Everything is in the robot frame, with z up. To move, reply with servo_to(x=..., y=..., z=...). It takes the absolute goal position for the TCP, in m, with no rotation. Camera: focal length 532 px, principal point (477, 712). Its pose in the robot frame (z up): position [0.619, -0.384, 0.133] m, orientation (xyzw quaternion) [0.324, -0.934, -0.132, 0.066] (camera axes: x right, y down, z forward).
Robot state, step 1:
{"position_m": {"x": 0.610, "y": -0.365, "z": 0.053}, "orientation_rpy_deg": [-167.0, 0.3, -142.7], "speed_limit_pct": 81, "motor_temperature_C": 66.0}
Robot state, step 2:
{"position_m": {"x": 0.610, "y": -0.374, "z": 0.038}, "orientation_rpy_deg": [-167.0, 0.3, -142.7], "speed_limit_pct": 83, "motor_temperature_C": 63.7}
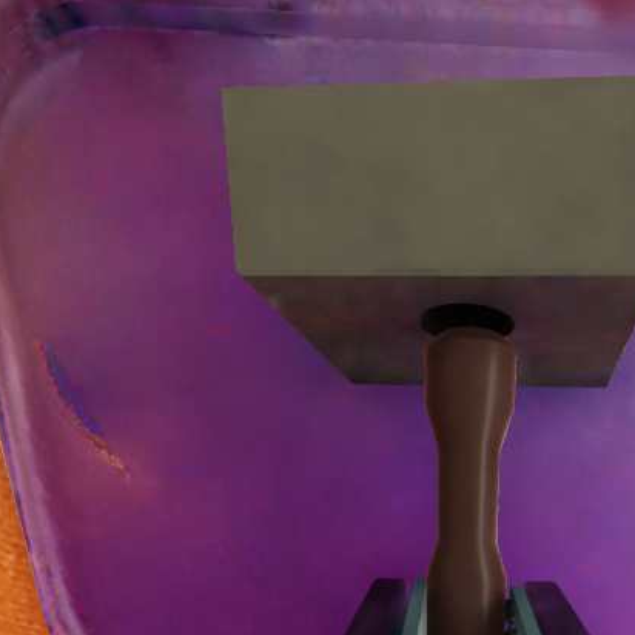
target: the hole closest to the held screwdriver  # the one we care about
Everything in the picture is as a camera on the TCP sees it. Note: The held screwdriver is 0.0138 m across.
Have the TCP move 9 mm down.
servo_to(x=0.610, y=-0.374, z=0.029)

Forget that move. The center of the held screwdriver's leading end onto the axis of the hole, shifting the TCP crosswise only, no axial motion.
servo_to(x=0.611, y=-0.374, z=0.036)
